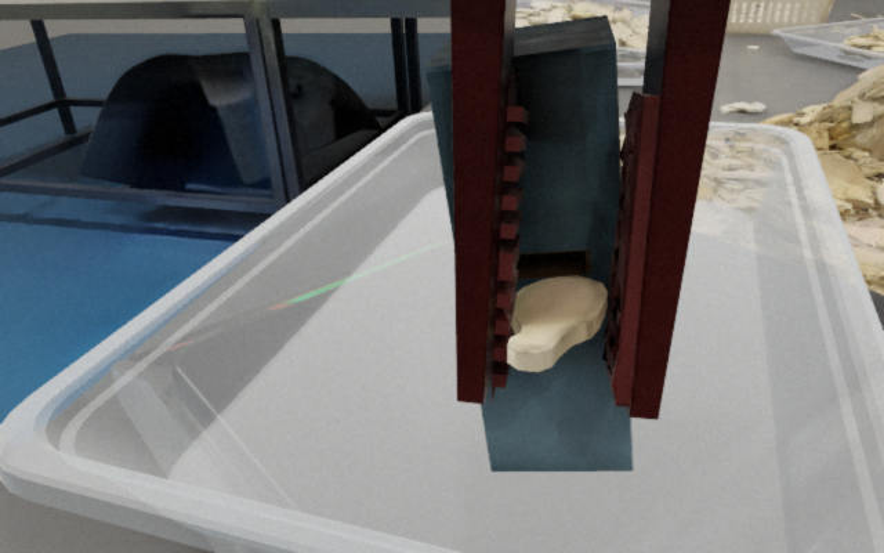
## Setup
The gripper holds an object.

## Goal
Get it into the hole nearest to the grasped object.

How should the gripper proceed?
Swing the object's tail end 7 degrees right and 10 degrees to the far side, pivoting on its leading end. Shift the object 5 mm left and 2 mm to the near side. Then guide it straight in.
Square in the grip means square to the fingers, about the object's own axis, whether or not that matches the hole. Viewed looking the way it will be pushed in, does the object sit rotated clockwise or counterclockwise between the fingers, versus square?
counterclockwise
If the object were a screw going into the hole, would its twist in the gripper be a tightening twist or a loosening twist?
It would be a loosening twist of 10 degrees.
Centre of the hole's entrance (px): [536, 265]
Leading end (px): [565, 283]
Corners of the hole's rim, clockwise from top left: [486, 257], [586, 250], [587, 274], [489, 280]
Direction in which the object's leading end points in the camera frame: [0.28, -0.30, 0.91]
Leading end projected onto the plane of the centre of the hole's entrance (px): [565, 276]
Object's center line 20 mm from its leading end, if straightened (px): [564, 345]
